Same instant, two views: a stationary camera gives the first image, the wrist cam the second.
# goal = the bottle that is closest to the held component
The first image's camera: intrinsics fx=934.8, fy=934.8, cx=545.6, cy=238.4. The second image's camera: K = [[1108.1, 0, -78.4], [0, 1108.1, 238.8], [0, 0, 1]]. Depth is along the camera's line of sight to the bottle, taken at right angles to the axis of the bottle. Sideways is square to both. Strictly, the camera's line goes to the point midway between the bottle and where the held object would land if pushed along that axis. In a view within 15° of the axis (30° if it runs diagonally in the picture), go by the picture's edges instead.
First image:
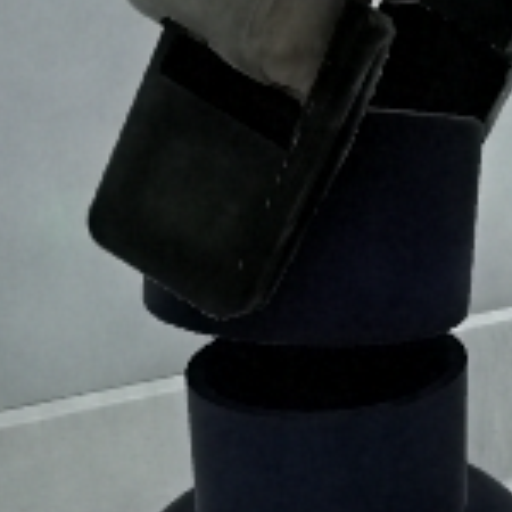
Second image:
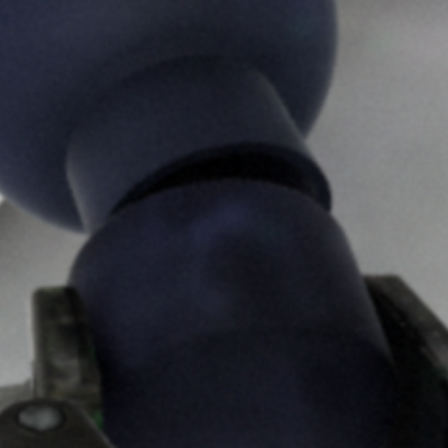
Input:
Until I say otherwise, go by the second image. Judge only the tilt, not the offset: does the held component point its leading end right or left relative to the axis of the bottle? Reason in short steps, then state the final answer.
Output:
Leading end at [205, 281]
20 mm back along its center line: [229, 385]
If it were straight, that would be at [249, 385]
The difference has a component of 18.2 px left
At about 7.35 px/mm, that's 18.2 / 7.35 = 2.5 mm
Its rear end leans asin(2.5 / 20) = 7° that way, so its leading end points right
Answer: Right
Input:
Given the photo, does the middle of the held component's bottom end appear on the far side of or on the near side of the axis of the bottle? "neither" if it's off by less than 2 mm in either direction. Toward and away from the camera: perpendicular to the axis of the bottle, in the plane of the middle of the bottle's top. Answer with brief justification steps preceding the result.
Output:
The second image: leading end at [205, 281], bottle at [213, 235]
The first image: leading end at [312, 307], bottle at [330, 357]
Let g be the gap along the axis, d the offset away from the second image's camera, and s the offset to the right in the second image
s ≈ -3.9 mm
In the second image it looks 6.0 mm out along the axis: 0.76 g + 0.65 d + 0.01 s = 6.0
In the first image it looks -2.1 mm across the axis (right is positive): -0.99 d - 0.13 s = -2.1
Solving: g = 5.7 mm, d = 2.6 mm
Answer: Far side
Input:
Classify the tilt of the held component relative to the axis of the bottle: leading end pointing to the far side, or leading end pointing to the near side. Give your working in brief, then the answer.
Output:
Leading end at [205, 281]
20 mm back along its center line: [229, 385]
If it were straight, that would be at [249, 385]
The difference has a component of 6.2 px to the near side
At about 4.05 px/mm, that's 6.2 / 4.05 = 1.5 mm
Its rear end leans asin(1.5 / 20) = 4° that way, so its leading end points to the far side
Answer: Far side
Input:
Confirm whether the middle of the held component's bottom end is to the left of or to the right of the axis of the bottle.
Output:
Left
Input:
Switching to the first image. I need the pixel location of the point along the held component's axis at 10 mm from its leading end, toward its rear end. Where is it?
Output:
[316, 235]
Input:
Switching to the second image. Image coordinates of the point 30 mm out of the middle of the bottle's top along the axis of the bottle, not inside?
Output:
[283, 390]
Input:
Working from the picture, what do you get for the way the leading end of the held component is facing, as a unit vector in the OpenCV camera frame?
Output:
[0.02, -0.69, 0.72]
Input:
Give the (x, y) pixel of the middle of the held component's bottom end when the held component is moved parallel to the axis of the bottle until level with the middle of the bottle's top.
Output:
[194, 255]
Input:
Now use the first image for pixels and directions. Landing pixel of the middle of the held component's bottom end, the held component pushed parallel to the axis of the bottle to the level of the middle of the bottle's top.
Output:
[313, 347]
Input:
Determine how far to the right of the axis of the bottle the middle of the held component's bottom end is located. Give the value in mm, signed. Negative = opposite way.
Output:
-2.1
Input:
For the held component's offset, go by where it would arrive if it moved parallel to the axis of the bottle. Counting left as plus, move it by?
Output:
-2.1 mm
